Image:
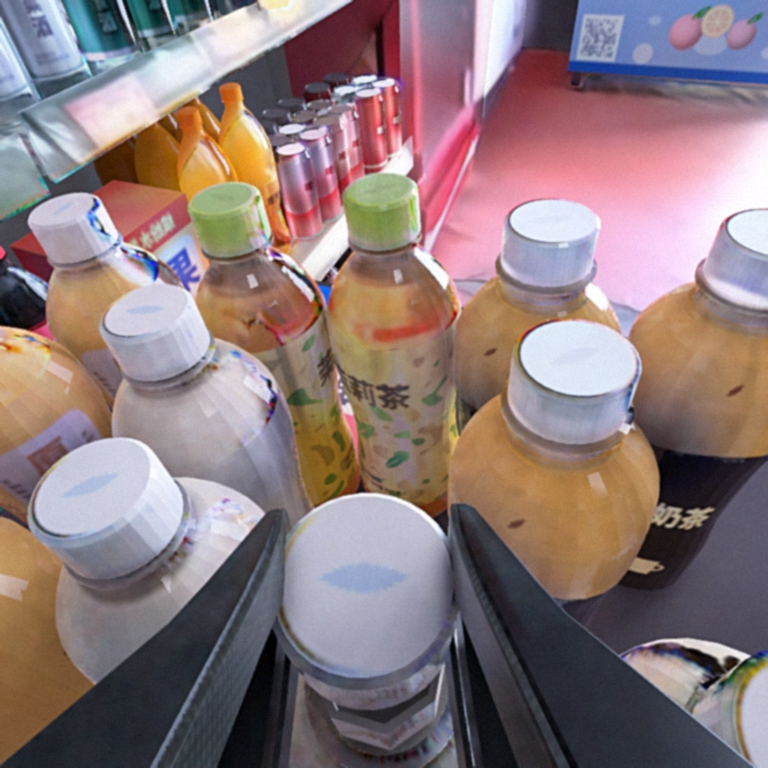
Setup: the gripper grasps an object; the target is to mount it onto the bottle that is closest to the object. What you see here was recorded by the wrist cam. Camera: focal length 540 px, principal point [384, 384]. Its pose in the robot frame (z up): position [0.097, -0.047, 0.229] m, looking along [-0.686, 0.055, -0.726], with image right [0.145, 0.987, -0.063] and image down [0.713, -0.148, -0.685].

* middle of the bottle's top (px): [378, 652]
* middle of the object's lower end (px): [370, 612]
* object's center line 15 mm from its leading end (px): [364, 584]
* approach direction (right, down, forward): [0.06, 0.69, 0.73]
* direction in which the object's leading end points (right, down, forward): [0.04, 0.63, 0.78]
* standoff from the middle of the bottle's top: 5.9 mm
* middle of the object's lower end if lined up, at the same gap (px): [375, 641]
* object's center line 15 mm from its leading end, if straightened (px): [362, 577]
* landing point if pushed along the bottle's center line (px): [372, 624]

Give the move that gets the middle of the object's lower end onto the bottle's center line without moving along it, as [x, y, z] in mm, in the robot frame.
[5.1, 0.3, 0.0]

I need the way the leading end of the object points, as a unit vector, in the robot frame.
[-0.08, -0.01, -1.00]

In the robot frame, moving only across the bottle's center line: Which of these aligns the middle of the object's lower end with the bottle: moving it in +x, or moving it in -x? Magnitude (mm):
+x, 5.1 mm

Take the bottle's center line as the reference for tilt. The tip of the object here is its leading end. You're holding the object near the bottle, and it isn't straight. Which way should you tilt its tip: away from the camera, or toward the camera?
toward

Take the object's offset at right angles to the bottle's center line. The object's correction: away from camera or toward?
Toward the camera.

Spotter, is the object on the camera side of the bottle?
No
